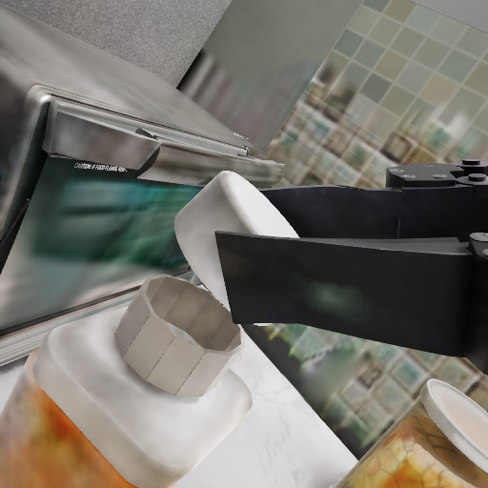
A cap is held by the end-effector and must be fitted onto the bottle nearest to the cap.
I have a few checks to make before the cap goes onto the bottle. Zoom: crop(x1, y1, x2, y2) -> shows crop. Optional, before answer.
crop(90, 140, 350, 400)
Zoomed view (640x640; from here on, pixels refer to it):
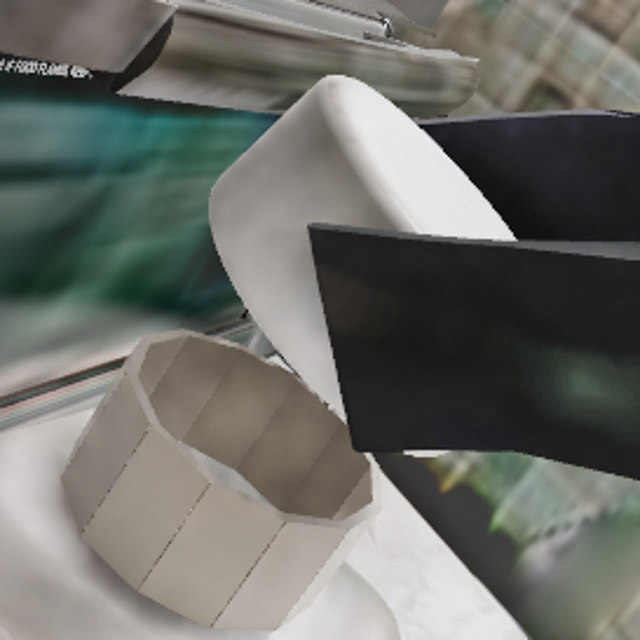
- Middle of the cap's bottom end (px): (330, 316)
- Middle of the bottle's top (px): (260, 422)
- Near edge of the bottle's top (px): (217, 486)
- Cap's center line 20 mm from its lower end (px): (454, 211)
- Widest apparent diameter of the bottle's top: 293 px
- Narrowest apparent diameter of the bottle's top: 135 px
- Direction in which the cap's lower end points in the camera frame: [-0.73, 0.62, 0.27]
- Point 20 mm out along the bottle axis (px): (345, 298)
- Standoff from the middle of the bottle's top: 17.0 mm
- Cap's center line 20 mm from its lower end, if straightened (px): (421, 182)
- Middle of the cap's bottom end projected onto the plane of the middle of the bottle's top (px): (259, 422)

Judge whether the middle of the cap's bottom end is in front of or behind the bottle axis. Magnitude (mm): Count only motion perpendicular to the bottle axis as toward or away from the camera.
In front, 0.1 mm

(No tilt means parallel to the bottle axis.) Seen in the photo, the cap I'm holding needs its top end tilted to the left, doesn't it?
Yes

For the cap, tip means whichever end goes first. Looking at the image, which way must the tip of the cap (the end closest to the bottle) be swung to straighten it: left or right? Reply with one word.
right

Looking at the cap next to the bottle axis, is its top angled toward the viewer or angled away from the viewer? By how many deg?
Toward, 0.1 deg
